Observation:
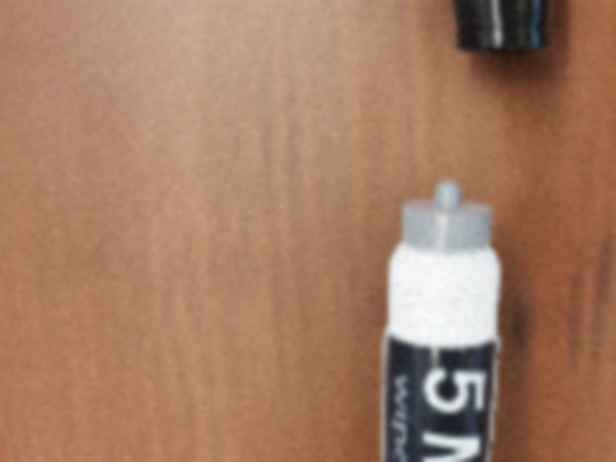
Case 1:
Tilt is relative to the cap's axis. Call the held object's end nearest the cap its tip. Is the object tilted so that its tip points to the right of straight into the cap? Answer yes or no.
yes
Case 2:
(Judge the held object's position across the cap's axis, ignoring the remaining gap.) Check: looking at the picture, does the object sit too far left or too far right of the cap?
Too far left
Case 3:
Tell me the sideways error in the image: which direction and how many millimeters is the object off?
Left, 9.0 mm
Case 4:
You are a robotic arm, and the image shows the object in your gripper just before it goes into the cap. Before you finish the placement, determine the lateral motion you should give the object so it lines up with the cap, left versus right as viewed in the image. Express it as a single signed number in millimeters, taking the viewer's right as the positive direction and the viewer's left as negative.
+9.0 mm
